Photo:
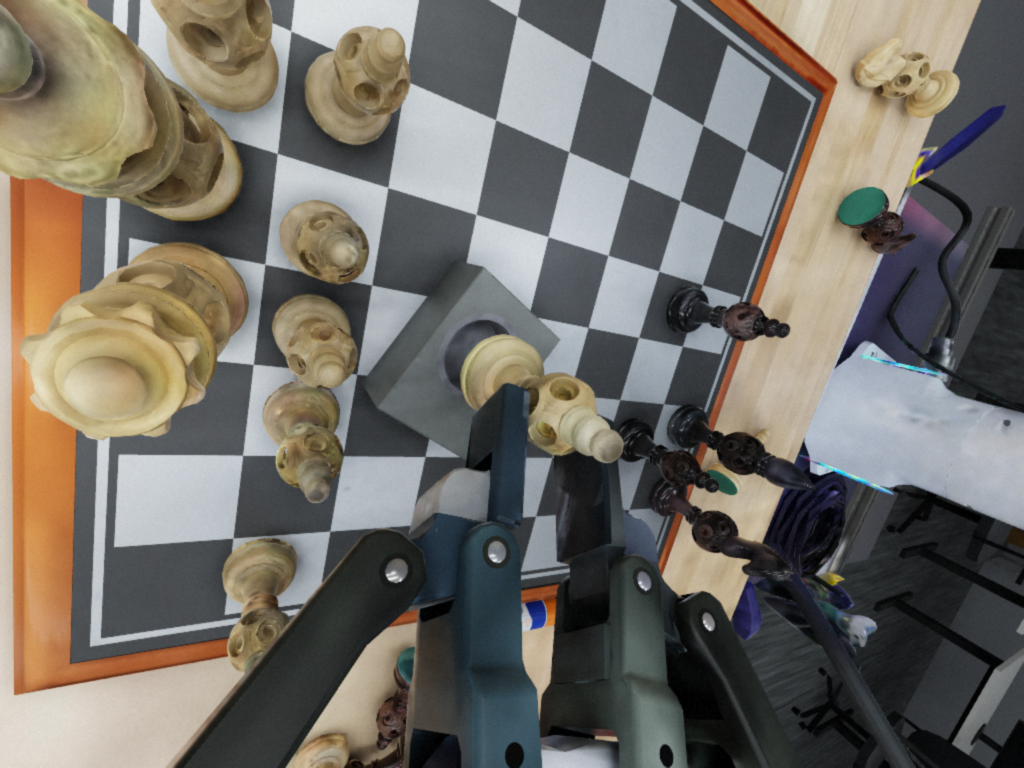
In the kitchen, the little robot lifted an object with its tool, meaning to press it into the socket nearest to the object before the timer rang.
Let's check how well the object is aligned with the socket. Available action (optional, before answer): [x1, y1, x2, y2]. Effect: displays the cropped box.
[310, 180, 720, 590]
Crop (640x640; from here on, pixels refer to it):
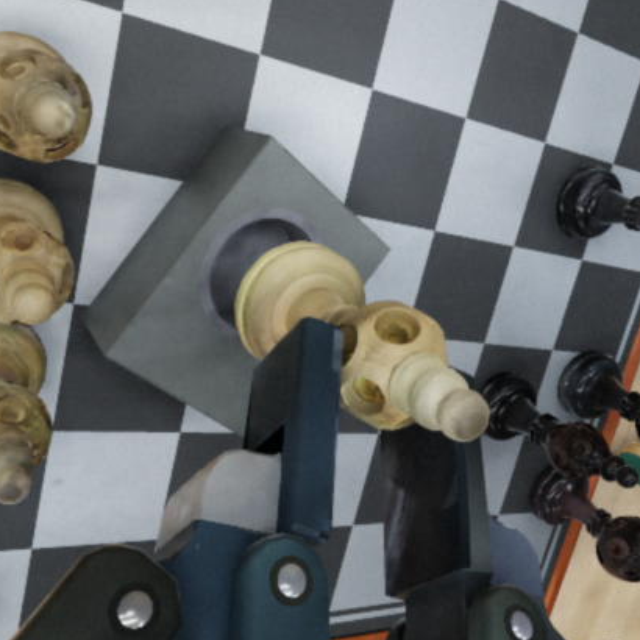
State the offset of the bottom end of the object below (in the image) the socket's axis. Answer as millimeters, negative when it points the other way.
-3.5
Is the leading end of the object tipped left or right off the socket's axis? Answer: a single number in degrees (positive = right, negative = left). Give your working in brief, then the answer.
Leading end at (293, 303)
50 mm back along its center line: (413, 381)
If it were straight, that would be at (425, 391)
The difference has a component of 12.9 px left
At about 5.2 px/mm, that's 12.9 / 5.2 = 2.5 mm
Its back end leans asin(2.5 / 50) = 3° that way, so its leading end points right
So: 3
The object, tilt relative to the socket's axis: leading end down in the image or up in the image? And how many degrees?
down, 3 degrees
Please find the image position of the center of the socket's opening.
(266, 277)
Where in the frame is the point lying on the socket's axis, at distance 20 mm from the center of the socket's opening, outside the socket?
(299, 298)
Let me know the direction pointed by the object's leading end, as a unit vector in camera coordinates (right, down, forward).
[-0.42, -0.27, 0.87]
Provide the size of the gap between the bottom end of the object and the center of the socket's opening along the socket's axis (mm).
31.5 mm
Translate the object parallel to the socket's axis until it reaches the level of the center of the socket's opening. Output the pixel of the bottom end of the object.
(240, 268)
